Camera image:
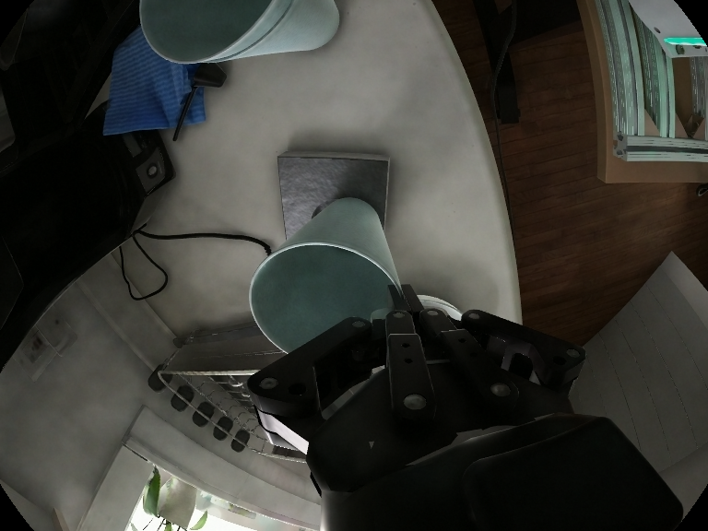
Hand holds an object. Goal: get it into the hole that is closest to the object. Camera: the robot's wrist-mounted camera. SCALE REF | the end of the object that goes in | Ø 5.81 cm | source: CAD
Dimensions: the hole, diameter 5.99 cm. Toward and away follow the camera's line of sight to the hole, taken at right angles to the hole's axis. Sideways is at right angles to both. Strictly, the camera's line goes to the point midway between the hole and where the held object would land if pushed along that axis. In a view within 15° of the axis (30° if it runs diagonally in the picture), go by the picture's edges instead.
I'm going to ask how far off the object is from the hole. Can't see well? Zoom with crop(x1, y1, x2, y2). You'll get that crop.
crop(230, 130, 470, 370)
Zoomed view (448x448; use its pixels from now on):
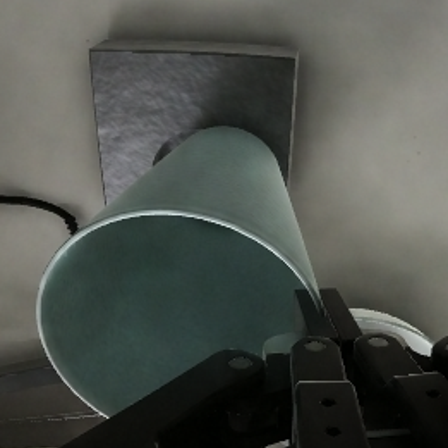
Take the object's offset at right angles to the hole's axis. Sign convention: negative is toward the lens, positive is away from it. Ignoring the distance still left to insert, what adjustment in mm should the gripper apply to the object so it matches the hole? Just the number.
9.8
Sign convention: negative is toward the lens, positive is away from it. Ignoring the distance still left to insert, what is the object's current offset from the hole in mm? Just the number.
-9.8
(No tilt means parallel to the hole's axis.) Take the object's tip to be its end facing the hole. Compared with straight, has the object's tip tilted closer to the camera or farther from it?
Farther from the camera.
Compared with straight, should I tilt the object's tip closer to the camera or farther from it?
Closer to the camera.
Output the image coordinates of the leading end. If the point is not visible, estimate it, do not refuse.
(225, 178)
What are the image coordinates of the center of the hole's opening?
(206, 182)
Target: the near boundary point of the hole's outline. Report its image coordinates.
(228, 135)
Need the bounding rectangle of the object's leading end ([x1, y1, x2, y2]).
[171, 125, 280, 227]
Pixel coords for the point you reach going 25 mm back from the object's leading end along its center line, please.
(219, 199)
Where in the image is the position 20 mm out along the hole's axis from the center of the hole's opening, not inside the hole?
(196, 201)
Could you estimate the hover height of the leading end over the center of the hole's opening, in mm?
5.0
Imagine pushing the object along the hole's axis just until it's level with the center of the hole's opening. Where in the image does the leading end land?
(227, 174)
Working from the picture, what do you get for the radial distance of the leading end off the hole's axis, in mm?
12.5
